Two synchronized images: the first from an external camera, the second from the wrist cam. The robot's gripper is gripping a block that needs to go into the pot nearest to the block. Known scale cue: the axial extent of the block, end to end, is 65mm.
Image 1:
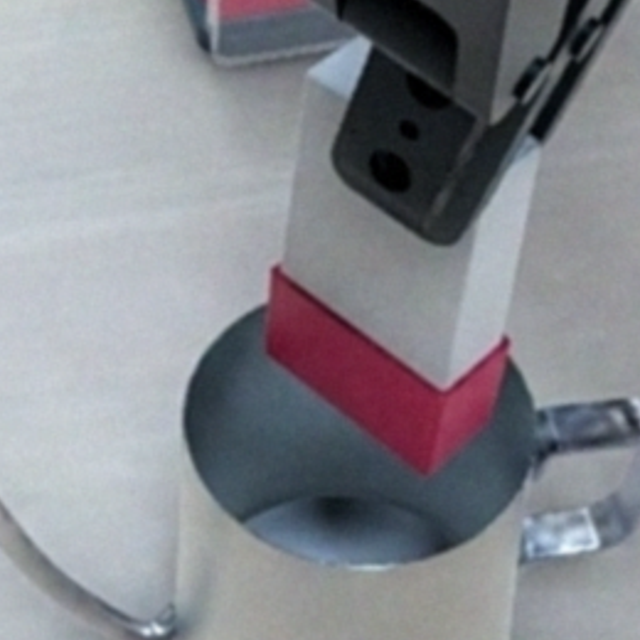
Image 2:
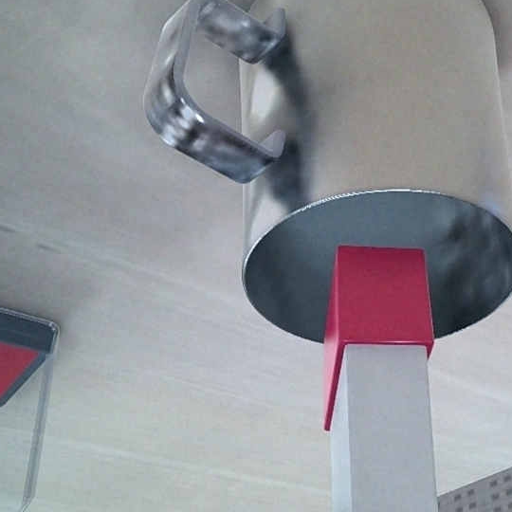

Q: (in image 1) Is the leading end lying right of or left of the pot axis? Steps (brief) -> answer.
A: Leading end at (375, 385), pot at (359, 416)
Gap along the axis ≈ 5.4 mm
Pushed straight in, it lands at (373, 404)
Its miss has a component of 13.0 px right
Scale that way ≈ 5.6 px/mm
Offset = 13.0 / 5.6 = 2.3 mm
Answer: Right

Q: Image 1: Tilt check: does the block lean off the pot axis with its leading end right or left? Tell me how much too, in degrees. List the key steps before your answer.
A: Leading end at (375, 385)
30 mm back along its center line: (394, 272)
If it were straight, that would be at (386, 270)
The difference has a component of 7.5 px right
At about 6.26 px/mm, that's 7.5 / 6.26 = 1.2 mm
Its tail end leans asin(1.2 / 30) = 2° that way, so its leading end points left
Answer: Left, 2°

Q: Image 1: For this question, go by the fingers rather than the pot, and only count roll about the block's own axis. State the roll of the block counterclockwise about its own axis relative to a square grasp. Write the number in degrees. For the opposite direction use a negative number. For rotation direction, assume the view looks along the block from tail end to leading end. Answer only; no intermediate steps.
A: -9

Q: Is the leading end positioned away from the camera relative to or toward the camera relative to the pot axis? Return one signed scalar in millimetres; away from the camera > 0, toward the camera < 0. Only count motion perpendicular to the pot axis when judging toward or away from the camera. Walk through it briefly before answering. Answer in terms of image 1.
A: Image 1: leading end at (375, 385), pot at (359, 416)
Image 2: leading end at (370, 300), pot at (385, 280)
Let g be the gap along the axis, d the offset away from image 1's camera, and s the offset to the right in image 1
s ≈ 2.3 mm
In image 1 it looks 5.6 mm out along the axis: 0.61 g + 0.8 d - 0.01 s = 5.6
In image 2 it looks -3.7 mm across the axis (right is positive): -0.89 d - 0.45 s = -3.7
Solving: g = 5.3 mm, d = 3.0 mm
Answer: +3.0
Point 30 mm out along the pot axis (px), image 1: (369, 305)
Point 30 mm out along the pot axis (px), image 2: (395, 404)
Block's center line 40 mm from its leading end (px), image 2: (378, 478)
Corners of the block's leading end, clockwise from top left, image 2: (337, 244), (424, 248), (396, 346), (323, 344)
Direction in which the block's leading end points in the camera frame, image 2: [-0.07, -0.77, 0.63]
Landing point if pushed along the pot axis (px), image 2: (368, 280)

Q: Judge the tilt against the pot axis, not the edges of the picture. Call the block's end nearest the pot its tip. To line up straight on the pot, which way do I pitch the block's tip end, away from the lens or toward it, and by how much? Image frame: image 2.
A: Toward the lens, 2°

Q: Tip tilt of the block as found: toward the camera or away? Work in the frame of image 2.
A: As found, the tip is tilted 2° away from the camera.
